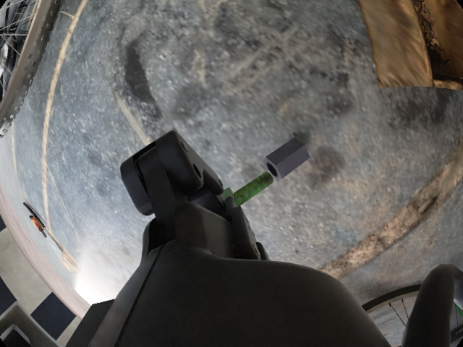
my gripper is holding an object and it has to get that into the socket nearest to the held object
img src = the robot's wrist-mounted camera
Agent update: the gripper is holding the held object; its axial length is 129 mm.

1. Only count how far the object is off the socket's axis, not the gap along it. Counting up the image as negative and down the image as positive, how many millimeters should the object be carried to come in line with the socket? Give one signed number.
-4 mm
